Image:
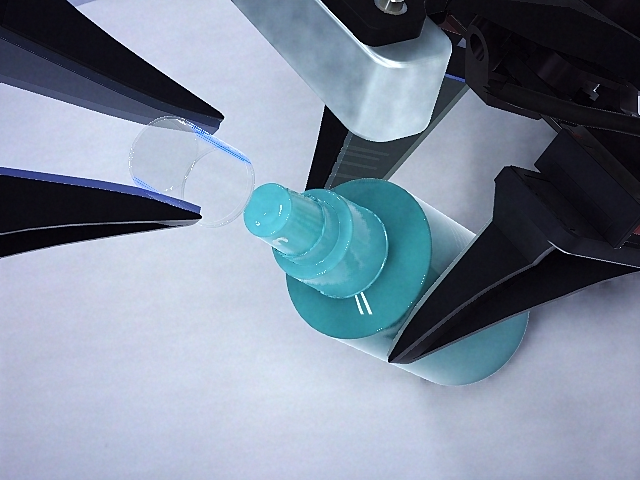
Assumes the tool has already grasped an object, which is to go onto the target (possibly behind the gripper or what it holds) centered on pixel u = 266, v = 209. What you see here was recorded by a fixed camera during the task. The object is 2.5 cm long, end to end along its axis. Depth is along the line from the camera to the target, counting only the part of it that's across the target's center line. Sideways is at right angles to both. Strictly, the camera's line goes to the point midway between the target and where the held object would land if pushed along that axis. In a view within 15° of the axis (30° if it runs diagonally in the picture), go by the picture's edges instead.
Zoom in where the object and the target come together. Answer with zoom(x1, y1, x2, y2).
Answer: zoom(90, 70, 360, 340)
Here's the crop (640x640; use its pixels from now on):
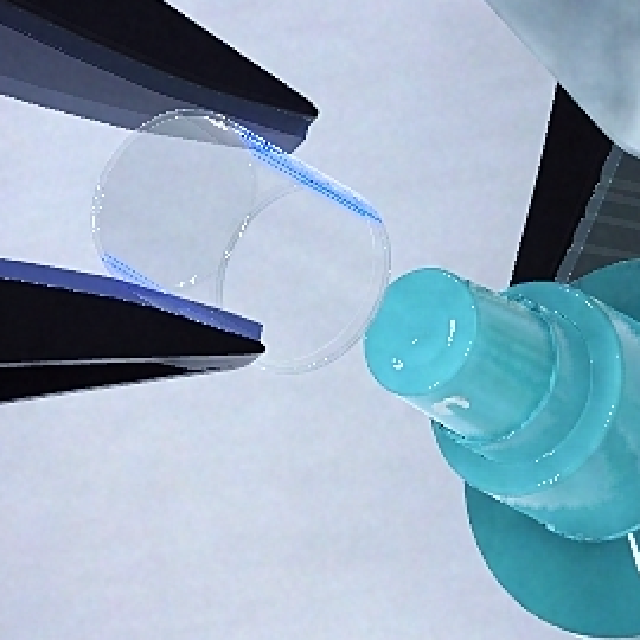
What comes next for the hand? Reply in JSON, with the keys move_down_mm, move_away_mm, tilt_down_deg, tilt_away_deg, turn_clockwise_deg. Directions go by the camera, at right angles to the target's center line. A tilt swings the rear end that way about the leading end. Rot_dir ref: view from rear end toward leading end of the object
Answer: {"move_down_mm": -0.9, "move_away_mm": 2.8, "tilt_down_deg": 1, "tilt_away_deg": 3, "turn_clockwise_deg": 0}
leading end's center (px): (303, 277)
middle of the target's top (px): (417, 330)
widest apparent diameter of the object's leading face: 201 px
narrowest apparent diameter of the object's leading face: 162 px
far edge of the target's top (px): (370, 304)
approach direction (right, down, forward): [0.51, 0.28, 0.82]
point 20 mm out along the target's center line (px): (314, 274)
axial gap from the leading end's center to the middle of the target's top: 24.8 mm
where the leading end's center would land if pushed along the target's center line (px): (432, 347)
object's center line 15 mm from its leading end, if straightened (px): (219, 231)
